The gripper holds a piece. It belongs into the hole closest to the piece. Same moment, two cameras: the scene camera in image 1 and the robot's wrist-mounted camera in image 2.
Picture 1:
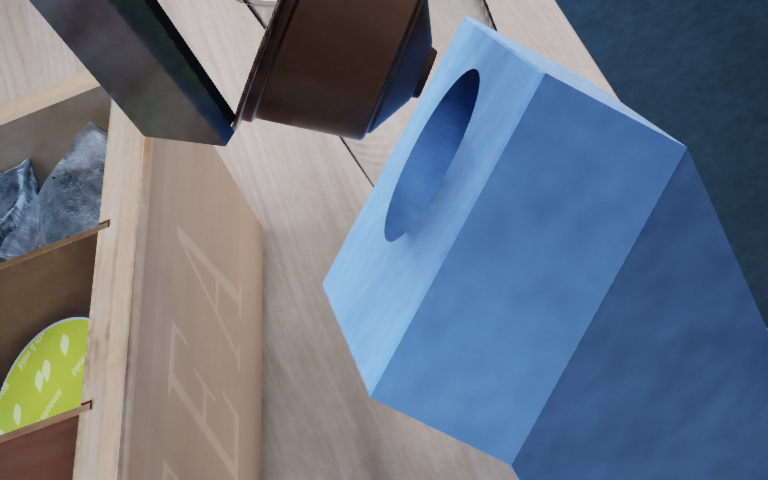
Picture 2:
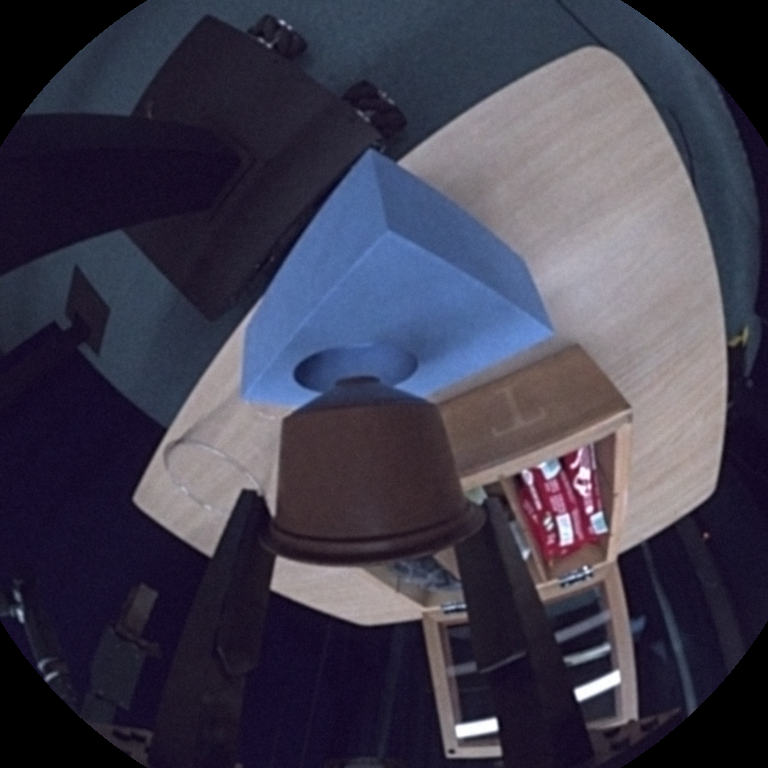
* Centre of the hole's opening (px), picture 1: [431, 155]
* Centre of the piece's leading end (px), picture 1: [428, 74]
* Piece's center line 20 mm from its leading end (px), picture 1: [343, 40]
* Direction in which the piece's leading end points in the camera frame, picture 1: [0.93, 0.37, 0.04]
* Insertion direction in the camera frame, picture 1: [0.87, 0.44, 0.21]
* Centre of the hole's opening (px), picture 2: [356, 373]
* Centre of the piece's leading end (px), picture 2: [357, 380]
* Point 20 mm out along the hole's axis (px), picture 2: [361, 428]
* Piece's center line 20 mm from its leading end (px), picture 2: [365, 461]
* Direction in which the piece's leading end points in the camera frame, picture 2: [-0.10, -0.98, 0.16]
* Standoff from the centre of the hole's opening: 14.5 mm
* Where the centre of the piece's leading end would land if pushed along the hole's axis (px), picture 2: [352, 329]
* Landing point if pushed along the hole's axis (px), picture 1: [485, 104]
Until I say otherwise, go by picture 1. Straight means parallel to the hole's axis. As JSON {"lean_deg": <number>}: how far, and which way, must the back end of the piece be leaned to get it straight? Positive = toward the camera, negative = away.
{"lean_deg": 9.6}
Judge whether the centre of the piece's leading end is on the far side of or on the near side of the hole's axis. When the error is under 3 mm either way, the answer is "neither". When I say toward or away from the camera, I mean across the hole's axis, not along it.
Near side
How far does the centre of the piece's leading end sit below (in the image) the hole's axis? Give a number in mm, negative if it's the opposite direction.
-15.7
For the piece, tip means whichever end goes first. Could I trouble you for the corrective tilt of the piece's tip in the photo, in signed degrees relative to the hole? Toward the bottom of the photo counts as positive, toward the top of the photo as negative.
+5.2°
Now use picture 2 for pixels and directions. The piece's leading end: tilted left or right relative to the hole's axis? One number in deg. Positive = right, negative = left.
0.4
